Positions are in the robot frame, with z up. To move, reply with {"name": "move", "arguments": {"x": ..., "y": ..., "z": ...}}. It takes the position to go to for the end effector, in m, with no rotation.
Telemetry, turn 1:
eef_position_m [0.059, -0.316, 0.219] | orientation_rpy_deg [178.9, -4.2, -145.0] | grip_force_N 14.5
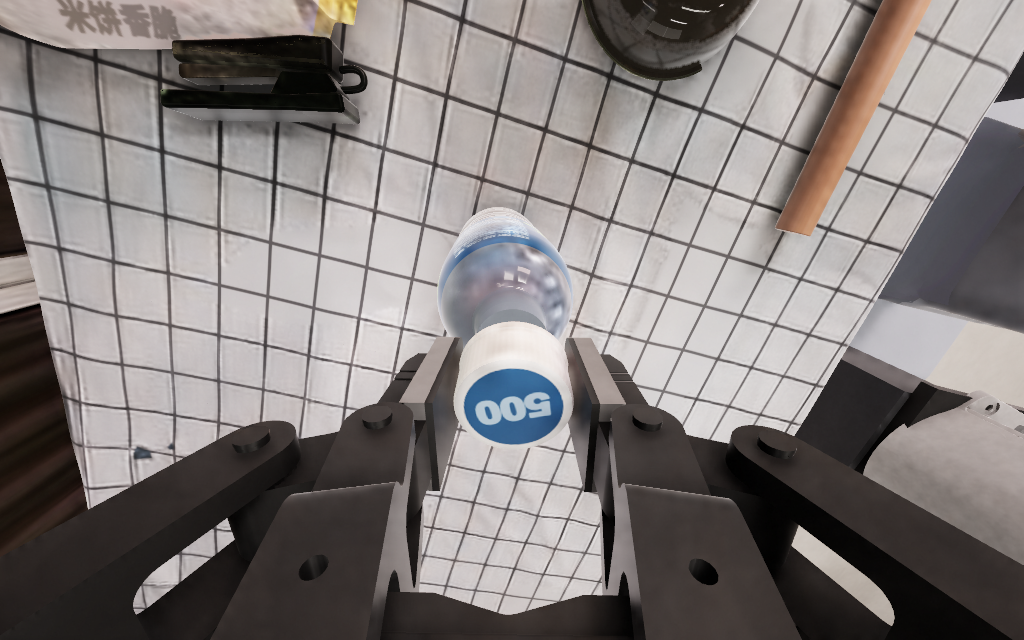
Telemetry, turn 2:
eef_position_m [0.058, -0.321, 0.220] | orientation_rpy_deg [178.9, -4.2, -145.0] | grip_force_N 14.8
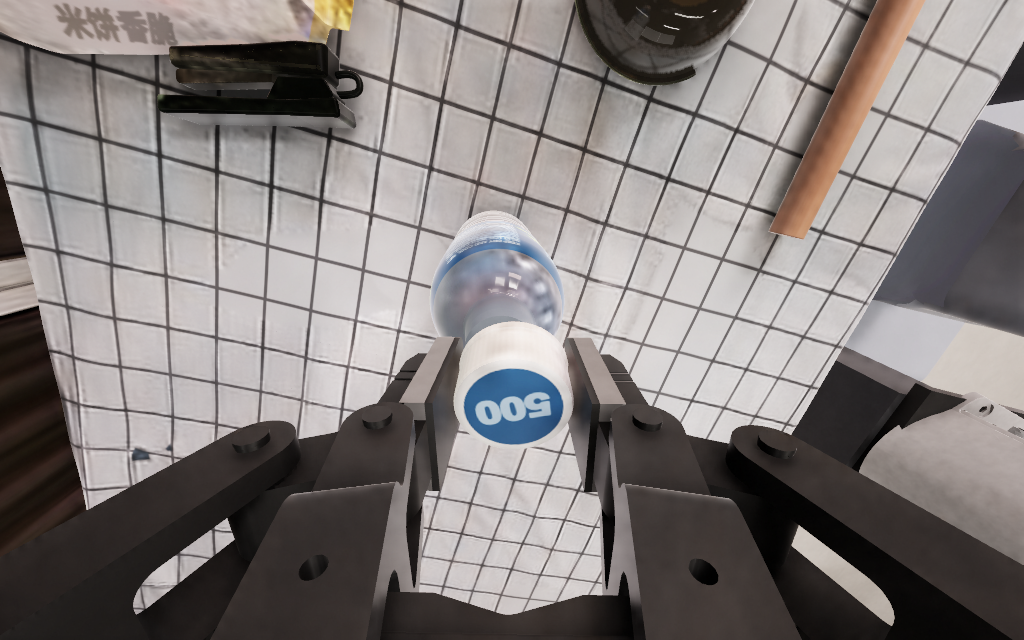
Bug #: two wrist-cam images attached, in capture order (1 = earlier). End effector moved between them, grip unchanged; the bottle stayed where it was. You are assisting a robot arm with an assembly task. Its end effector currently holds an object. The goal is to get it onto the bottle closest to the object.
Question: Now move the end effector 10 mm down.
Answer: {"name": "move", "arguments": {"x": 0.058, "y": -0.321, "z": 0.210}}
